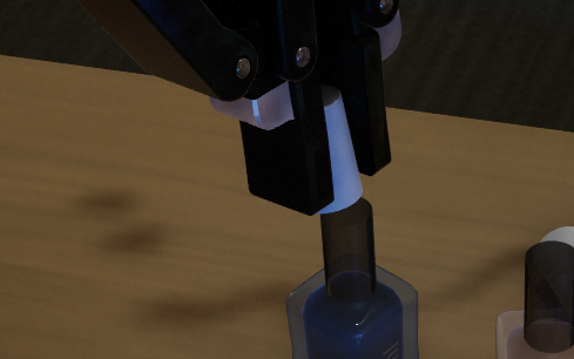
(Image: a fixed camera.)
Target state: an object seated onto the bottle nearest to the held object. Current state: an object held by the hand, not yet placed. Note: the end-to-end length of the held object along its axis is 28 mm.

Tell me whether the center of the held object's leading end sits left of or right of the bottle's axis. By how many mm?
4.0 mm left

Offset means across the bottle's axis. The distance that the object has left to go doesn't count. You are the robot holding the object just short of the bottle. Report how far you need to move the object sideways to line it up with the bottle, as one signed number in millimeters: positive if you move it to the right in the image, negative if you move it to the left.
+4.0 mm
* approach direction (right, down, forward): [0.08, 0.78, 0.62]

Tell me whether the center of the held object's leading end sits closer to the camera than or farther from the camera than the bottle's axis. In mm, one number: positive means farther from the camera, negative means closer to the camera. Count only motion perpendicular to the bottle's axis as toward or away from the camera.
-0.2

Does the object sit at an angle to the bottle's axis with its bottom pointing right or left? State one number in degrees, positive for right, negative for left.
7.5

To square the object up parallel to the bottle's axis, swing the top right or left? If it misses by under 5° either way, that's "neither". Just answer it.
right

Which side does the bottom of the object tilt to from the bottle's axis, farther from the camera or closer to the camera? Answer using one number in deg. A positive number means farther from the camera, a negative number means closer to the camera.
-10.1
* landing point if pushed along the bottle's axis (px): (330, 211)
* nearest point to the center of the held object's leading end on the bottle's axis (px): (345, 195)
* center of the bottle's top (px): (346, 210)
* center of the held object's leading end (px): (329, 197)
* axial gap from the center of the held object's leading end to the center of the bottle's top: 4.6 mm
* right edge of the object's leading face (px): (362, 190)
